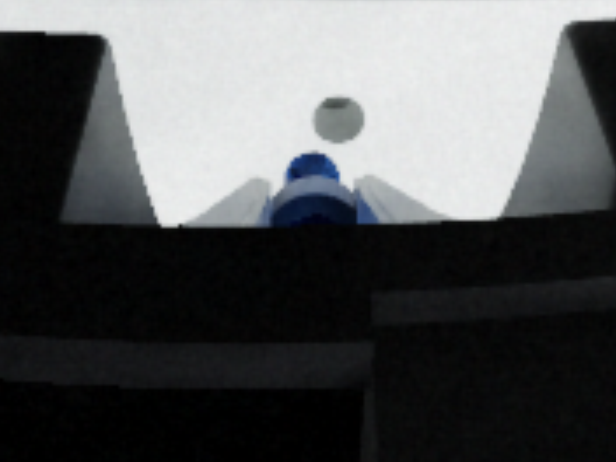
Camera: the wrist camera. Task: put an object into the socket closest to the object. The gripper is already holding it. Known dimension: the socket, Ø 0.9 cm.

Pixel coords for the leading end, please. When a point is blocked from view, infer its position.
[311, 176]

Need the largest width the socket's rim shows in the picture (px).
53 px

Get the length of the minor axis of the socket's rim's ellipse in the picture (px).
46 px

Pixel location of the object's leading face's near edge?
[309, 150]

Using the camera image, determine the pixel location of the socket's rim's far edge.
[340, 143]

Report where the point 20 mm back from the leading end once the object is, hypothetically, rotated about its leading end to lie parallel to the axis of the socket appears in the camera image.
[314, 242]

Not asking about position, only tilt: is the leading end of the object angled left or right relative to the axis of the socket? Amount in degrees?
Left, 1 deg

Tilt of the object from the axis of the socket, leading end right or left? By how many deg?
Left, 1 deg

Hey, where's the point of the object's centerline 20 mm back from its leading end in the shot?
[314, 218]

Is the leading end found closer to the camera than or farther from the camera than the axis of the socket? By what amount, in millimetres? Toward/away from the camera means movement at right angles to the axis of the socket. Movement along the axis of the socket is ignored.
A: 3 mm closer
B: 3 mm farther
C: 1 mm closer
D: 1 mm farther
A

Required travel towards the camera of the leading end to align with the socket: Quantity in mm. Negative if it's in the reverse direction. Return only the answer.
-3

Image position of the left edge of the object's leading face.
[284, 177]

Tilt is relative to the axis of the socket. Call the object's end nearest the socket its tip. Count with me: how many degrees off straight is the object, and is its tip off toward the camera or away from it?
11 degrees, away from the camera.

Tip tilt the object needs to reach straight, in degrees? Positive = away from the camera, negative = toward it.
-11°

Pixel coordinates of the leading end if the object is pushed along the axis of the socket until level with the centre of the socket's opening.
[308, 104]
